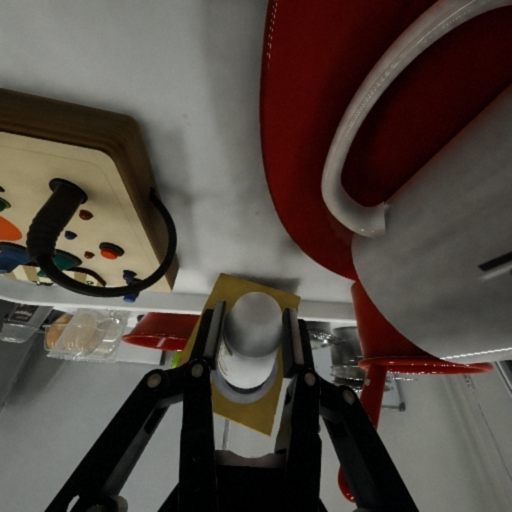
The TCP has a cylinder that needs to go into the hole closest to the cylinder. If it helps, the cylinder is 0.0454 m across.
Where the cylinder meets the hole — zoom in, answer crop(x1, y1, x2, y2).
crop(190, 280, 340, 430)
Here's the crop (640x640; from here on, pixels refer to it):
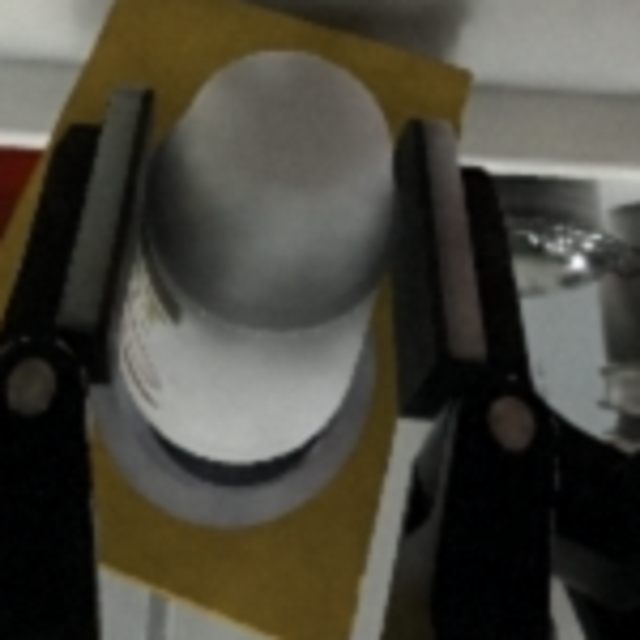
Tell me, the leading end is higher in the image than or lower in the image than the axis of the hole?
Higher
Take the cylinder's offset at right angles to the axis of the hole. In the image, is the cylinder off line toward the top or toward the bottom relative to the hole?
Toward the top
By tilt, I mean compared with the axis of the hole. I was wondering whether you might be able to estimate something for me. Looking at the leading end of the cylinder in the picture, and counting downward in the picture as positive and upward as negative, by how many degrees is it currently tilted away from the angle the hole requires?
+15°
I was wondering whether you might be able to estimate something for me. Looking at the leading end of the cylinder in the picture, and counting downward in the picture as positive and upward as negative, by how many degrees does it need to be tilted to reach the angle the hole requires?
-15°
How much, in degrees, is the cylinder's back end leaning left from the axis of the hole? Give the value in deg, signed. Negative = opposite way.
-8
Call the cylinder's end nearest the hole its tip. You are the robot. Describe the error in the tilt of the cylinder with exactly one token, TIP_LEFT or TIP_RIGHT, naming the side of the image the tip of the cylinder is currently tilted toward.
TIP_LEFT
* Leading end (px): (238, 326)
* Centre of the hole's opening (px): (232, 351)
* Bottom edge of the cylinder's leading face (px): (239, 464)
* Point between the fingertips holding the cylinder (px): (276, 127)
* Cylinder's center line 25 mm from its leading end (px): (254, 267)
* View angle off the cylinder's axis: 22 degrees
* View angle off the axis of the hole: 5 degrees
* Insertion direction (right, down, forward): [-0.01, 0.54, 0.84]
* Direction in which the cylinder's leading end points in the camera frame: [-0.14, 0.74, 0.66]
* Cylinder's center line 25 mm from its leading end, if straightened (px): (234, 307)
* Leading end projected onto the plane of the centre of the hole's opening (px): (240, 331)
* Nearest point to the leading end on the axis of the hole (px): (231, 346)
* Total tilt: 17 degrees
